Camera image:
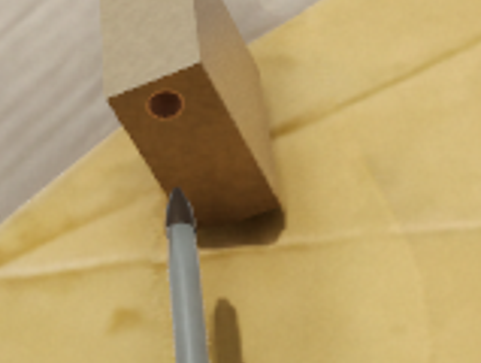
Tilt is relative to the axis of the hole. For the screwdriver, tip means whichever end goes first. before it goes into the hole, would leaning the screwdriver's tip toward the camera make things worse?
yes

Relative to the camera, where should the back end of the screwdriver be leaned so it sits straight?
Toward the camera

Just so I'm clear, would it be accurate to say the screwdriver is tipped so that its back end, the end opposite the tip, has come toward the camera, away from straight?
No

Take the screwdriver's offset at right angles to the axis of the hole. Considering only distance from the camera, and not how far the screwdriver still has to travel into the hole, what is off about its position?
It is too far from the camera

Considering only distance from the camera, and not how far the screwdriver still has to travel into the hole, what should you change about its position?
Move it closer to the camera

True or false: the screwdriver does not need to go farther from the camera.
True
